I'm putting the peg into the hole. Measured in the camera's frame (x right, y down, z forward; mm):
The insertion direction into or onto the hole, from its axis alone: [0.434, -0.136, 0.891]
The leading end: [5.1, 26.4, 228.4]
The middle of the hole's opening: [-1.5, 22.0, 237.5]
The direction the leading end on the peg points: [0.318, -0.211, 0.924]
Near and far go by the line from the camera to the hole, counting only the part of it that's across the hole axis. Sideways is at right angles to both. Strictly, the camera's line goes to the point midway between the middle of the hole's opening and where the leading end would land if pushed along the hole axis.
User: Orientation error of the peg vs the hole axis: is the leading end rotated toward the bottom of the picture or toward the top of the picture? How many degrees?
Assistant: Up, 7°
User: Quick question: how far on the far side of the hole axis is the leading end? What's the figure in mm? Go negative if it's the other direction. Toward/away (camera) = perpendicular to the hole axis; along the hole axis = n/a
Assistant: -7.0
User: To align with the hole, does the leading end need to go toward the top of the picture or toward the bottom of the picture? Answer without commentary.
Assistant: Up
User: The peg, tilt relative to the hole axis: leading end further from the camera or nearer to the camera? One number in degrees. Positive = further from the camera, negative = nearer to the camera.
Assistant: 4
